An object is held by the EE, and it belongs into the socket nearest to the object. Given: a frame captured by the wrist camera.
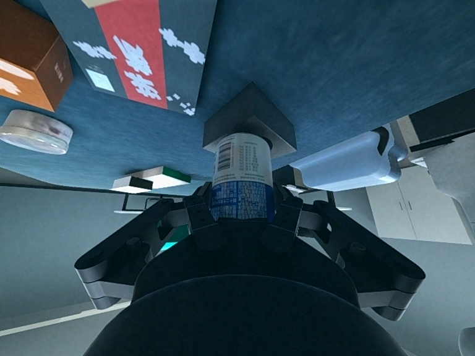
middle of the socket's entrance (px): [248, 148]
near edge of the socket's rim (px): [248, 134]
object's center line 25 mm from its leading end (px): [242, 163]
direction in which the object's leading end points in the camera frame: [0.02, -0.93, 0.38]
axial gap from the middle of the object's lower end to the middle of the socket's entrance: 0.0106 m
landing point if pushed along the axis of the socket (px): [242, 138]
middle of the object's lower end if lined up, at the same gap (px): [248, 155]
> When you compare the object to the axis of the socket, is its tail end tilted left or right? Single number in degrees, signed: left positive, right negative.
+0.6
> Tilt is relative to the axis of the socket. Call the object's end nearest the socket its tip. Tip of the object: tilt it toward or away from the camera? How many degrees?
Toward, 5.6°
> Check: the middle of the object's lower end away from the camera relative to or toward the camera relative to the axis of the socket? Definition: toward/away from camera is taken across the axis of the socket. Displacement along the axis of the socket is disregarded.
toward
